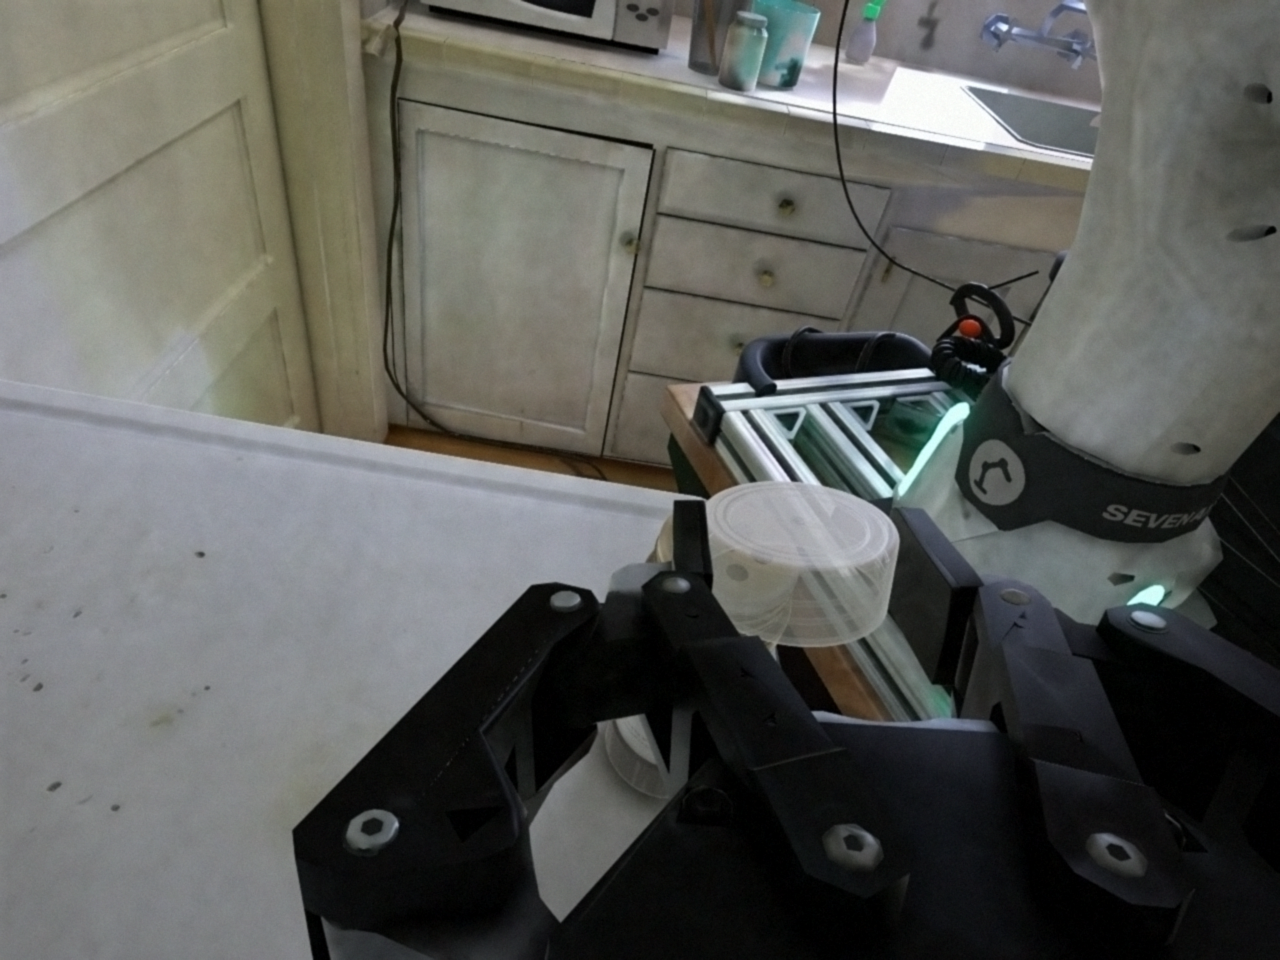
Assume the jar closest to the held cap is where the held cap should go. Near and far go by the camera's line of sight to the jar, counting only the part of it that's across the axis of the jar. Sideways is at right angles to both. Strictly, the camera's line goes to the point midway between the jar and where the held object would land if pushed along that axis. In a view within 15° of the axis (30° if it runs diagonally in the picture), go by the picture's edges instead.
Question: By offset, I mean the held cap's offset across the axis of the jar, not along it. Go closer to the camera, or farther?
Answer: Farther.
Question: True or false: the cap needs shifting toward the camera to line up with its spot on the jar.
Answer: False
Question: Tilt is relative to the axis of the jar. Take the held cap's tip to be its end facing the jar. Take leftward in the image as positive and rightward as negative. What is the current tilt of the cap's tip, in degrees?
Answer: -13°
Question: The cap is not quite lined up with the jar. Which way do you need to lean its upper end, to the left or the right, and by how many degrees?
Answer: To the right, 13°
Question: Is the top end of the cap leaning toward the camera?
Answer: No
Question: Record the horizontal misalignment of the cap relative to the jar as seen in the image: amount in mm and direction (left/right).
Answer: 17.1 mm right
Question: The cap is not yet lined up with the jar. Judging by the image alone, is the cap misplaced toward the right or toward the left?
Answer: Toward the right
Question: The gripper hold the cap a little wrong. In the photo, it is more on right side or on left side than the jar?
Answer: Right side
